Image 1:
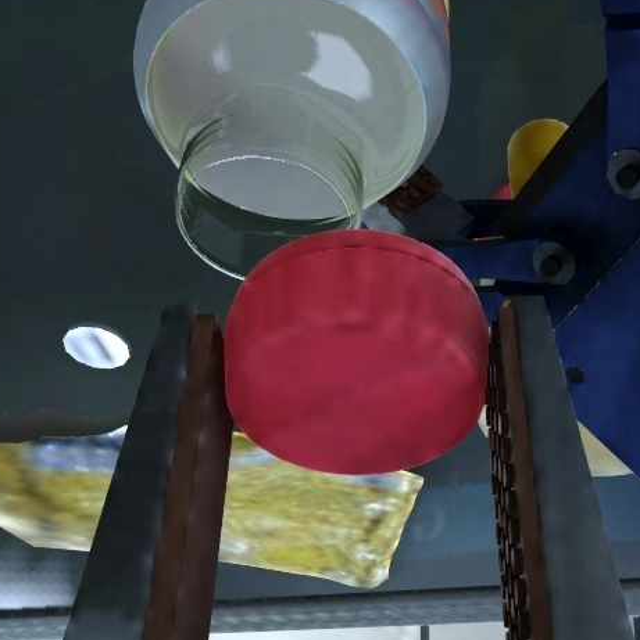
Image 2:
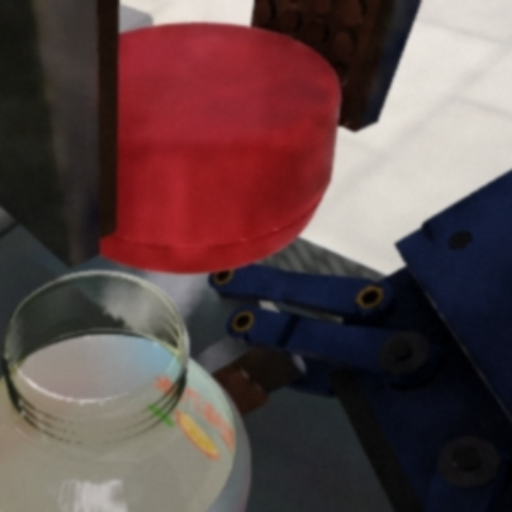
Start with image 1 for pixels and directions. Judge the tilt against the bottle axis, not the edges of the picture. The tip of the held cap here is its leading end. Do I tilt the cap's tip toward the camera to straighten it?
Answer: Yes.

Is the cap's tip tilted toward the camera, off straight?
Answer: No.

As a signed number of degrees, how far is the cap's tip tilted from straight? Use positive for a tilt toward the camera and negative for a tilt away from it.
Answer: -3°

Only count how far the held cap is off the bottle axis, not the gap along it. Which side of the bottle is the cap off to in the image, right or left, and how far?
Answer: Right, 17 mm

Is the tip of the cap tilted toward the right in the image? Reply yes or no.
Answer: no

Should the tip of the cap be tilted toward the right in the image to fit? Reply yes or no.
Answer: yes
